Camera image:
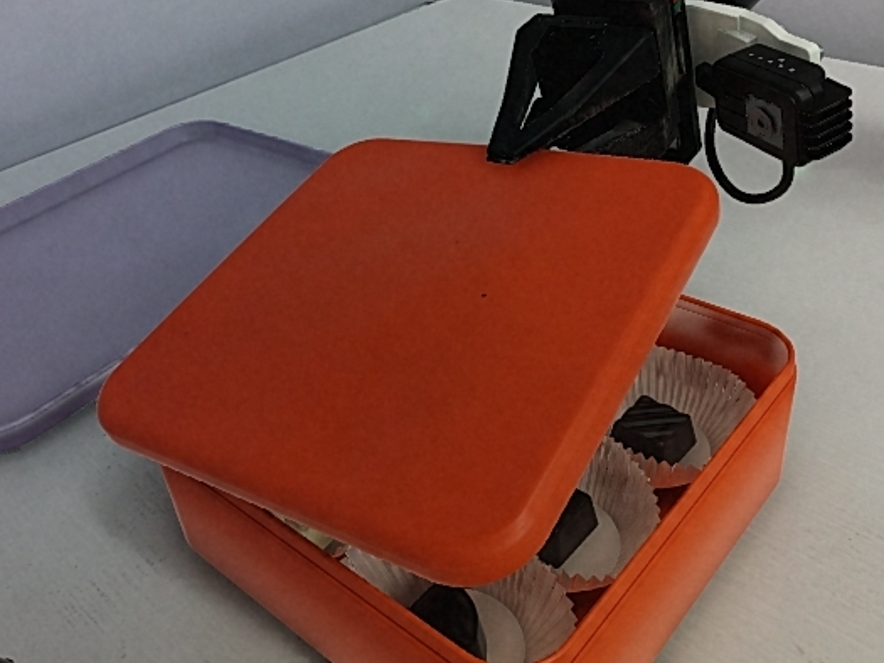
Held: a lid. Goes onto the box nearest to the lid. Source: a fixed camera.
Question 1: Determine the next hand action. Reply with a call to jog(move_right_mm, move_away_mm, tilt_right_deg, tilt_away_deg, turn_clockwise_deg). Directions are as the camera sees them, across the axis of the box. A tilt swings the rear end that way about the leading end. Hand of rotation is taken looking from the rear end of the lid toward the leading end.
jog(19.0, -15.8, 10, 5, 8)

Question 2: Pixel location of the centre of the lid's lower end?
(408, 308)

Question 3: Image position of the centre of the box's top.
(467, 378)

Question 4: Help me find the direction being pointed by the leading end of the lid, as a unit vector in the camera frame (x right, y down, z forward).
[0.29, 0.76, 0.58]

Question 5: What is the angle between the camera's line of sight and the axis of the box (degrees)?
50

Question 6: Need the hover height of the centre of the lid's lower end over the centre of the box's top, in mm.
24

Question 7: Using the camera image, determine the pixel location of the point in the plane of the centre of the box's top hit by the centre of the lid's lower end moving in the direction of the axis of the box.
(415, 357)

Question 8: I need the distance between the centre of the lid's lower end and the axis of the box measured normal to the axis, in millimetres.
25
